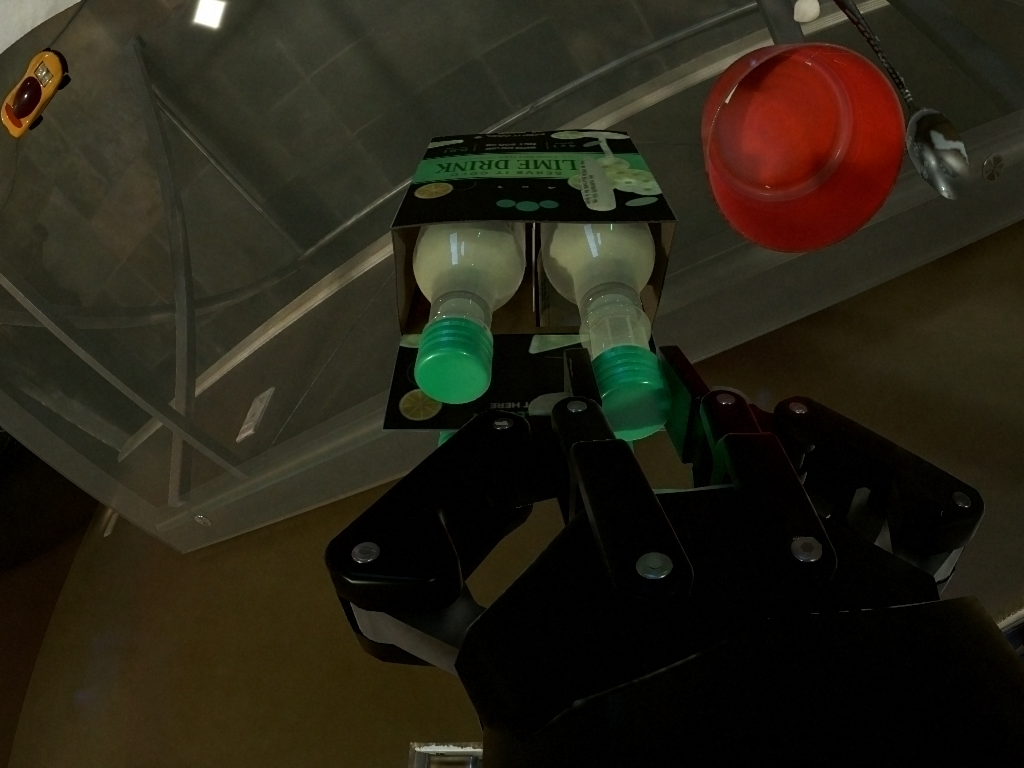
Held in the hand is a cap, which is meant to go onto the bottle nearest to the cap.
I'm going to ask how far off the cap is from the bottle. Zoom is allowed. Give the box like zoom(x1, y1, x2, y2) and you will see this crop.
zoom(540, 310, 680, 450)
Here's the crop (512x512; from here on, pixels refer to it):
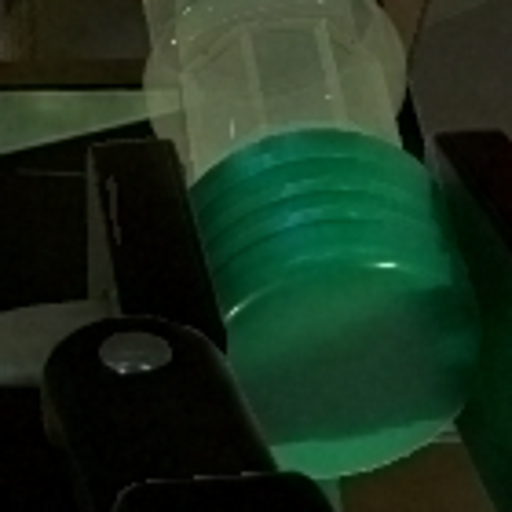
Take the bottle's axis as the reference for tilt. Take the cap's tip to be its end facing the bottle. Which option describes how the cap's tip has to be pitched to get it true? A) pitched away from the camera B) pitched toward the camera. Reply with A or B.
B
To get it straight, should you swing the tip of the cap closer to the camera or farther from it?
closer
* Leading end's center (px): [305, 240]
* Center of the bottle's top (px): [299, 202]
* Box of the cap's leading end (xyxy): [161, 122, 448, 348]
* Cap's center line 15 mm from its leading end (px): [333, 357]
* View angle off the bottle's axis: 44.3°
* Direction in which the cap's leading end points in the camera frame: [0.01, -0.65, 0.76]
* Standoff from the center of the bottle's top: 4.7 mm
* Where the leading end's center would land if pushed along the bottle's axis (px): [298, 204]
